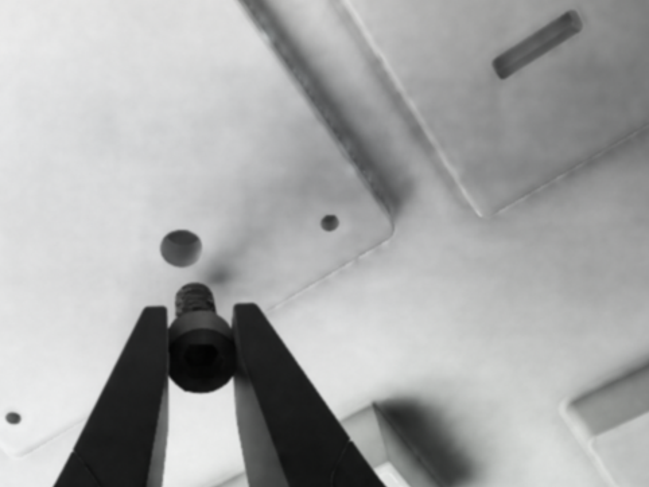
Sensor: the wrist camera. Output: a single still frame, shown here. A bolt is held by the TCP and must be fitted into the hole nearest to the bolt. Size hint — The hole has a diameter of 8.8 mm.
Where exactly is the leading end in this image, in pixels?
(194,299)

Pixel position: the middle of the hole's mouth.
(181,249)

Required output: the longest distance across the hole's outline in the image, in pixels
42

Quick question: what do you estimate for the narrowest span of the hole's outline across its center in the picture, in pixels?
36

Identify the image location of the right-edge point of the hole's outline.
(202,250)

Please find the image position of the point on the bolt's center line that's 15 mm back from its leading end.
(197,329)

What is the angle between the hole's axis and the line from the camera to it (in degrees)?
29

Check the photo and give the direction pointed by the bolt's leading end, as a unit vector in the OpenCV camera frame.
[-0.06, -0.27, 0.96]

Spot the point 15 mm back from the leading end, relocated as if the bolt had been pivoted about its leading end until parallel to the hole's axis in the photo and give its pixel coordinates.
(192,341)

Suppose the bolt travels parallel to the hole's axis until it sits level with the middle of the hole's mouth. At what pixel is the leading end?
(194,285)

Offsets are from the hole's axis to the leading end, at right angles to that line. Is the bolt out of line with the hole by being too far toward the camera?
No

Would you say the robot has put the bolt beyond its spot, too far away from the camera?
Yes

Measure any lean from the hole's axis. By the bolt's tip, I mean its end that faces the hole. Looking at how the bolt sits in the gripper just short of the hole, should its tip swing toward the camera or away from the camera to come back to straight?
Its tip should swing 10° toward the camera.

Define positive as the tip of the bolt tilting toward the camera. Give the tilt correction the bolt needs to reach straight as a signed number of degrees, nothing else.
10

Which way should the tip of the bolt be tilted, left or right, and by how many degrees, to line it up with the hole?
Right, 3 degrees

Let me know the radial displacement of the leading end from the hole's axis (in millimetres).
9.5
